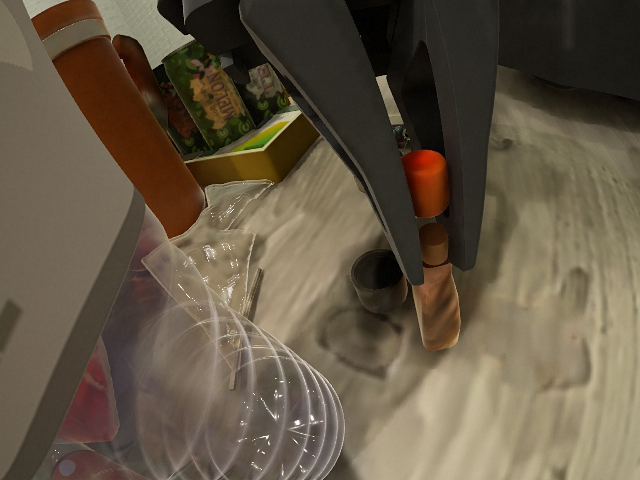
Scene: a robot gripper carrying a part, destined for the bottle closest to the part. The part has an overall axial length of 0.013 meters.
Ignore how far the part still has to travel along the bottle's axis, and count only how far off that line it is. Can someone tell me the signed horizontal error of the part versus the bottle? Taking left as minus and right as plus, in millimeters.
-1.5 mm
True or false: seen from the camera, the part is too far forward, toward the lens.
True
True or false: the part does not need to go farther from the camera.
False
